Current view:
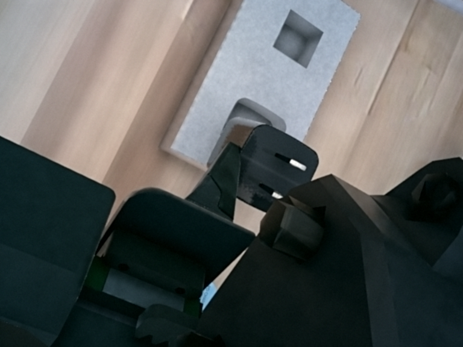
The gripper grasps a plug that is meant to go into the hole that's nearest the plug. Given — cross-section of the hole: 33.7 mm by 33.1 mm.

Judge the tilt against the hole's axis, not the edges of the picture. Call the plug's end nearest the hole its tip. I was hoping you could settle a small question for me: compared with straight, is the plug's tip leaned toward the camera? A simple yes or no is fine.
No
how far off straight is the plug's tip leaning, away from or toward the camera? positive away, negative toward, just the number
+5°
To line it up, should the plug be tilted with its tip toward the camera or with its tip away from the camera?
Tilt it 5° with its tip toward the camera.
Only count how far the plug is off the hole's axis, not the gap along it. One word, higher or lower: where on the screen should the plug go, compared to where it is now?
higher
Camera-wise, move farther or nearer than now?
Farther
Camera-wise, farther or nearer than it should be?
Nearer
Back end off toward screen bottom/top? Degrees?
Toward screen bottom, 7°
